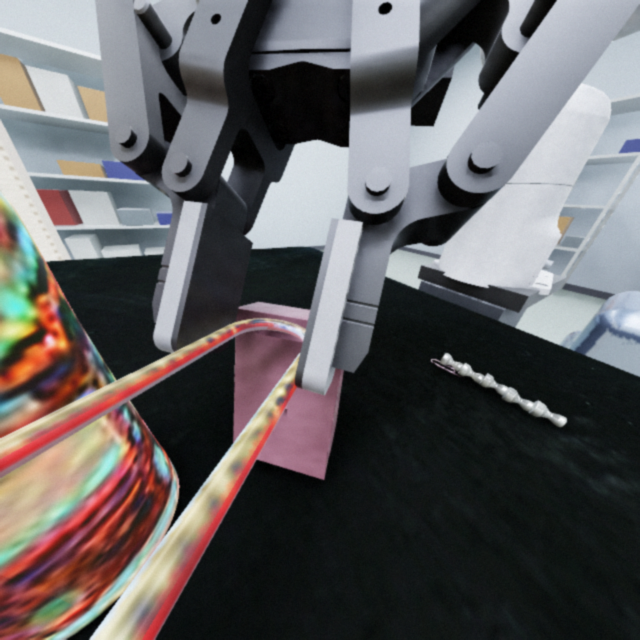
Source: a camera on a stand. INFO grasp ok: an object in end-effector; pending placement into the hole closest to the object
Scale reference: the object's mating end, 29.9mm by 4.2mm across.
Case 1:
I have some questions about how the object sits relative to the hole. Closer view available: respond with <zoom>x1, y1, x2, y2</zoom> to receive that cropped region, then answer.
<zoom>130, 180, 430, 480</zoom>
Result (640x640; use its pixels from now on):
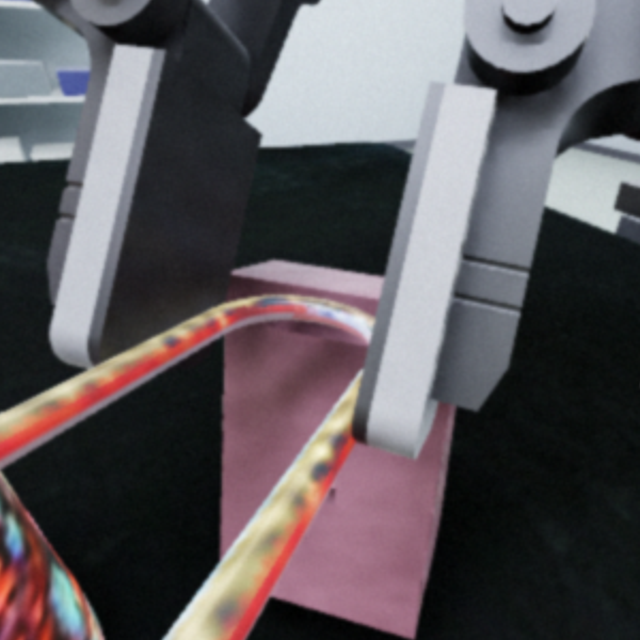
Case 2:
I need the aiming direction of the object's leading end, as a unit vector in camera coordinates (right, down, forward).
[0.21, -0.30, 0.93]
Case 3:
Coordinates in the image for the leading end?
[334, 309]
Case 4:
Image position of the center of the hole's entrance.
[340, 327]
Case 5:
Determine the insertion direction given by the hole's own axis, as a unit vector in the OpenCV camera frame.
[0.21, -0.21, 0.95]
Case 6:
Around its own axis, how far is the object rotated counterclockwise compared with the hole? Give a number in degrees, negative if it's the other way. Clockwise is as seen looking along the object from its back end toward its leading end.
-4
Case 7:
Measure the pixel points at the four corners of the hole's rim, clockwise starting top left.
[265, 300], [423, 328], [419, 356], [264, 327]
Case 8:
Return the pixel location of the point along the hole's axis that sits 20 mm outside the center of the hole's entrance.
[292, 365]
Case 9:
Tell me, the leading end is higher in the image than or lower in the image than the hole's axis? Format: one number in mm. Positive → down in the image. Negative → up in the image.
-5
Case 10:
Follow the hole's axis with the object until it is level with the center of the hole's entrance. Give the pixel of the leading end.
[344, 302]
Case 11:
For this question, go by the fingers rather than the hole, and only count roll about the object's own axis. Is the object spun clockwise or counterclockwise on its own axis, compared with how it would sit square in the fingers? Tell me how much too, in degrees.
2° clockwise
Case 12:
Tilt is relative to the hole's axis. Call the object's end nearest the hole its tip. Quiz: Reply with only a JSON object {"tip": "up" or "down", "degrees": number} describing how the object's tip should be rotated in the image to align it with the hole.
{"tip": "down", "degrees": 6}
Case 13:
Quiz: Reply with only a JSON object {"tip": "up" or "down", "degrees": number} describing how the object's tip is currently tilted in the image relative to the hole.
{"tip": "up", "degrees": 6}
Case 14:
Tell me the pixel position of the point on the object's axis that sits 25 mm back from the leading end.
[261, 375]
